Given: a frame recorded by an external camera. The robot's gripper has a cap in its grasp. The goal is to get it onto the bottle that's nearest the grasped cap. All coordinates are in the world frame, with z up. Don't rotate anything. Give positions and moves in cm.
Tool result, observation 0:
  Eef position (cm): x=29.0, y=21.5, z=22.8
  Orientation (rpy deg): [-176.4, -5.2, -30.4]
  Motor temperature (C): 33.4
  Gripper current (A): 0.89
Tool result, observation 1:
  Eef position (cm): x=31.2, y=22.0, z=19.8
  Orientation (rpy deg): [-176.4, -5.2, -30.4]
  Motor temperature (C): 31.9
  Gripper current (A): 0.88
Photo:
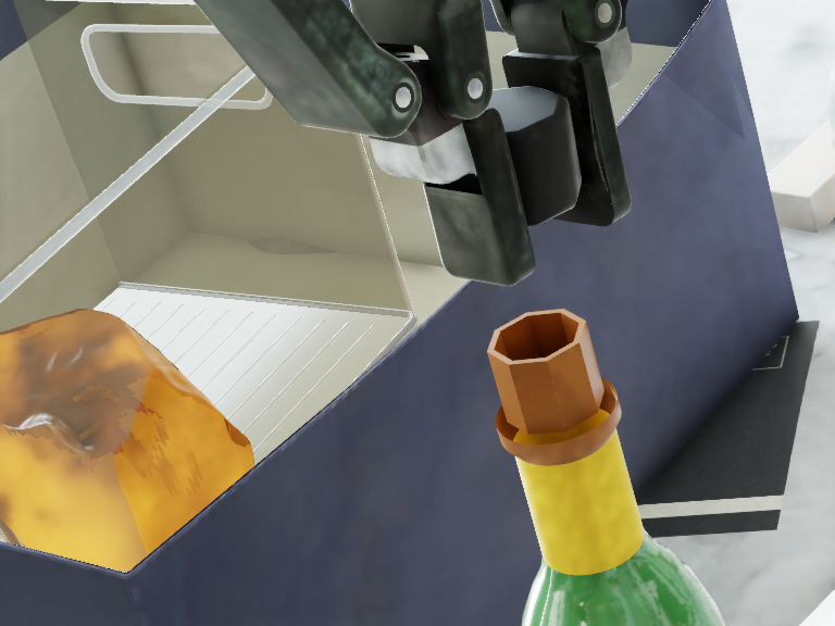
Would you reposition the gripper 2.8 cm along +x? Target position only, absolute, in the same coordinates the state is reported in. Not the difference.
x=34.0, y=22.0, z=19.8
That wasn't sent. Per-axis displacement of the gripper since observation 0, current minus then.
x=2.2, y=0.5, z=-3.0
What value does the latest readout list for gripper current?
0.88 A
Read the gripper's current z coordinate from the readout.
19.8 cm
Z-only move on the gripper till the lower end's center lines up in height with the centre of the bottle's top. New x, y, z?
x=31.2, y=22.0, z=16.7
